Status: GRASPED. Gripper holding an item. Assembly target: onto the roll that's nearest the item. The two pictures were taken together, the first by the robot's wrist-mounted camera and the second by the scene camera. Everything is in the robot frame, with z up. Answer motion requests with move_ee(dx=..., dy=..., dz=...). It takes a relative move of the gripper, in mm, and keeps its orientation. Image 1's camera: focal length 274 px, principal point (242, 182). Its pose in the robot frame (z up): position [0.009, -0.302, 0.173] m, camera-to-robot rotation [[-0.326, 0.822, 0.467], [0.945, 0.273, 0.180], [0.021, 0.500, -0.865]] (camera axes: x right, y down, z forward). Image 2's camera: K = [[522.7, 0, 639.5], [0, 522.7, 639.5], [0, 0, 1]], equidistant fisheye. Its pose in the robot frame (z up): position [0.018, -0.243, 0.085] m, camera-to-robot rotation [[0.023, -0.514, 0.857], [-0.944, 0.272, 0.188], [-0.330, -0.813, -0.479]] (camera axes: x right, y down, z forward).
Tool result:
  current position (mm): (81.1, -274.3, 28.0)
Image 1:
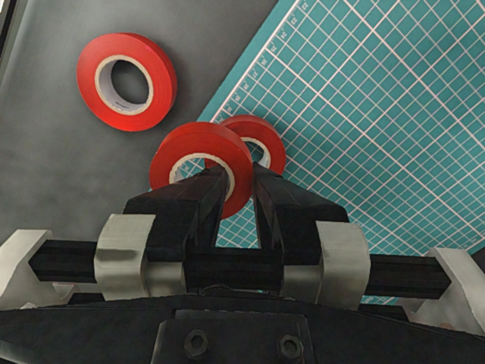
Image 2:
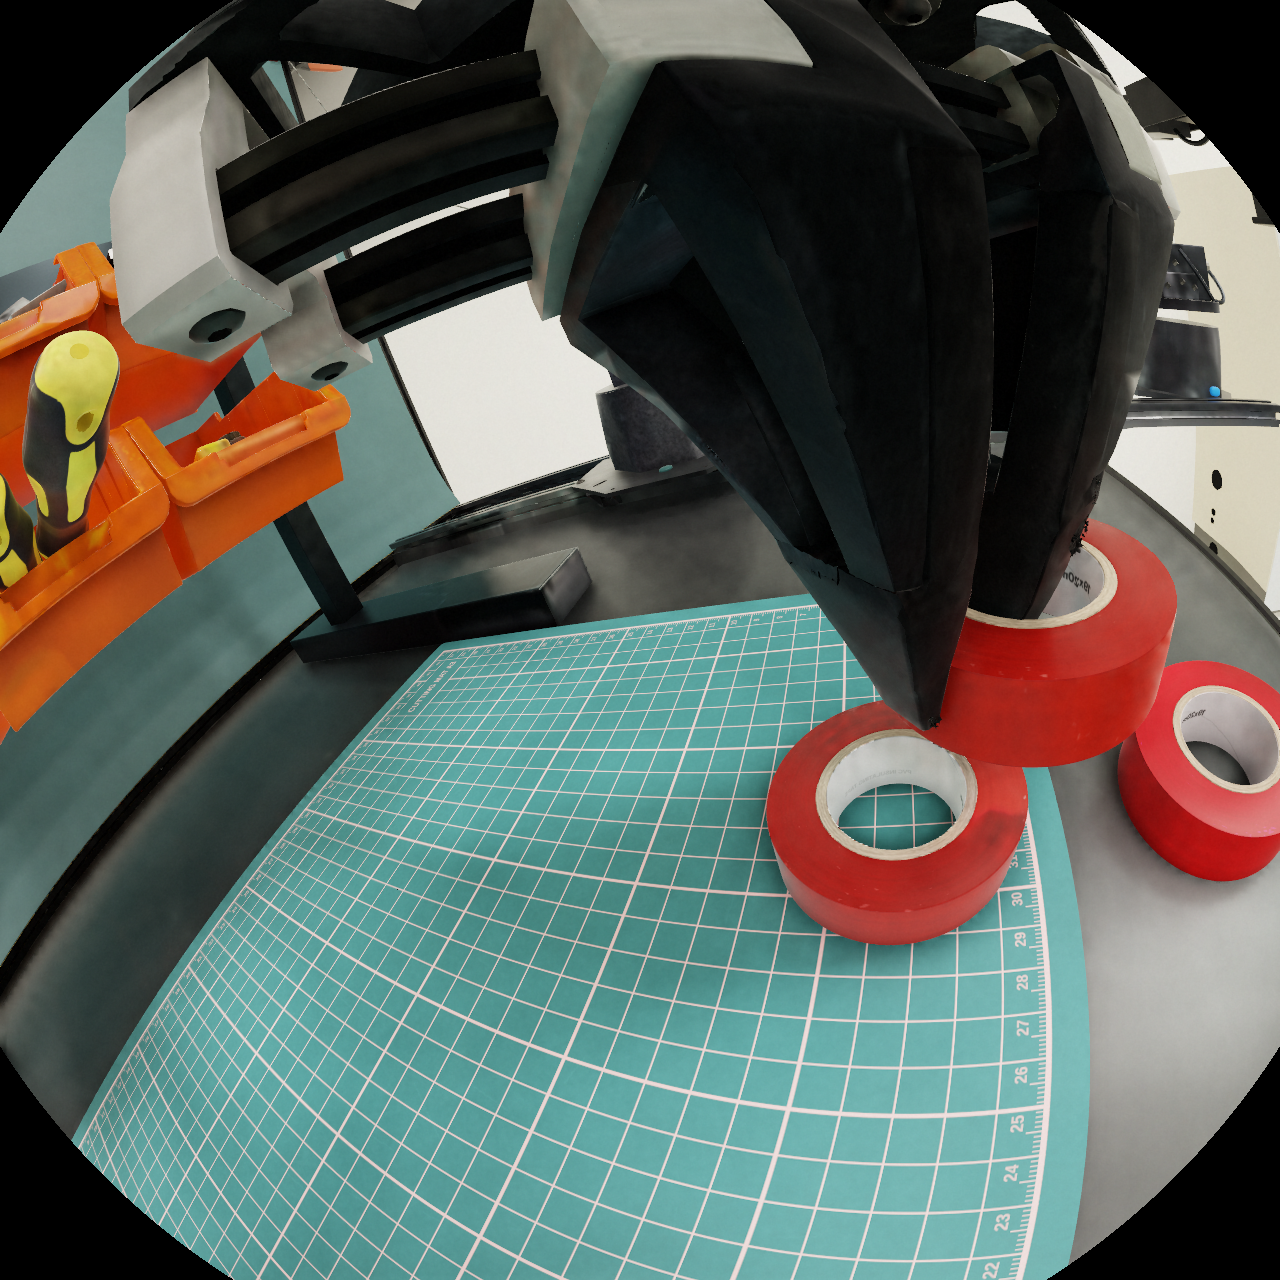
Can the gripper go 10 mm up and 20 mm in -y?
move_ee(dx=0.0, dy=-20.0, dz=10.0)
